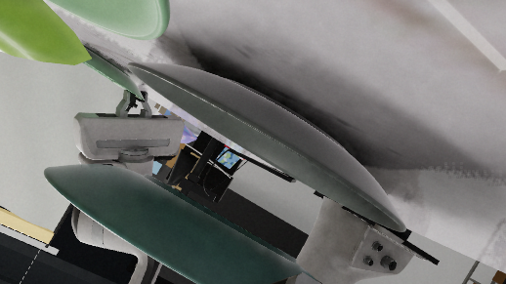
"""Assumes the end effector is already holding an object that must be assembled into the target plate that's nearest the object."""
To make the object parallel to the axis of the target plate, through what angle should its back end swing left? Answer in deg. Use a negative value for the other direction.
1

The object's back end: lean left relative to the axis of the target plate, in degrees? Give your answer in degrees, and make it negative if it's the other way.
-1

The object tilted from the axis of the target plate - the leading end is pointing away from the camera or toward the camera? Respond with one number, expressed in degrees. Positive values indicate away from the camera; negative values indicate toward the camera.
8

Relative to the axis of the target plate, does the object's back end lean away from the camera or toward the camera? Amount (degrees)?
Toward, 8°

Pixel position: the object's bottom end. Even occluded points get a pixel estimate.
[221, 216]

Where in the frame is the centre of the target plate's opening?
[263, 152]

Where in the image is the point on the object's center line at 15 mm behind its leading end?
[208, 239]

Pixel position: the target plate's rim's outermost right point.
[387, 226]

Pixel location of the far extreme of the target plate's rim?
[259, 157]

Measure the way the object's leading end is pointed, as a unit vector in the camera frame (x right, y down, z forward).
[0.49, -0.86, 0.12]

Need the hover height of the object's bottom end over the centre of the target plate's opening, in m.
0.0443 m

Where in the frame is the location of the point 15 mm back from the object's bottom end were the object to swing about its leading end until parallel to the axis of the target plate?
[208, 238]

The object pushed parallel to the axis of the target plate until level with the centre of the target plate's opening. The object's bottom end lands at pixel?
[261, 149]
